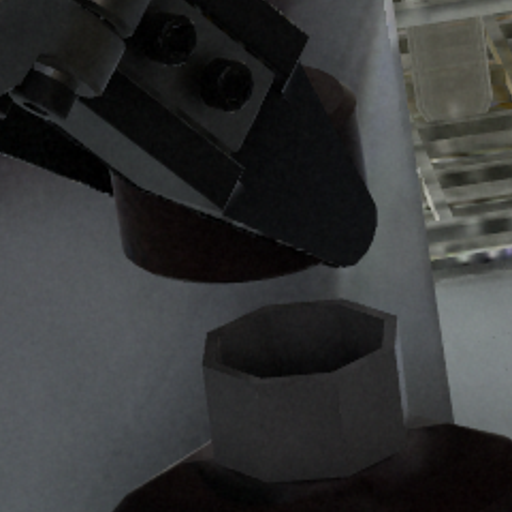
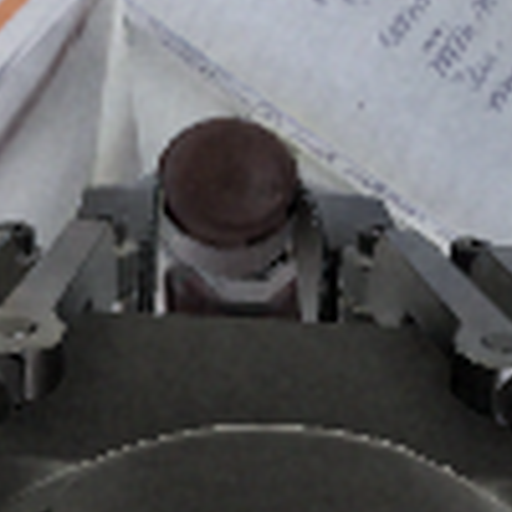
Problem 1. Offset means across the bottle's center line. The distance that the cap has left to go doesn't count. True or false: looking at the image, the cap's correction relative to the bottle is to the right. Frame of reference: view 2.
True
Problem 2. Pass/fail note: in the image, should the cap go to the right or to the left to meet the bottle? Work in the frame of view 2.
To the right
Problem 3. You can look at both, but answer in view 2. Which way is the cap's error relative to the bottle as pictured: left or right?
Left
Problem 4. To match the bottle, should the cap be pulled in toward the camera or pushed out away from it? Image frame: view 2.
Pushed out
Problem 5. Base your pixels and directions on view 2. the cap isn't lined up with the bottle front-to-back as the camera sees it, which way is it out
forward, toward the camera
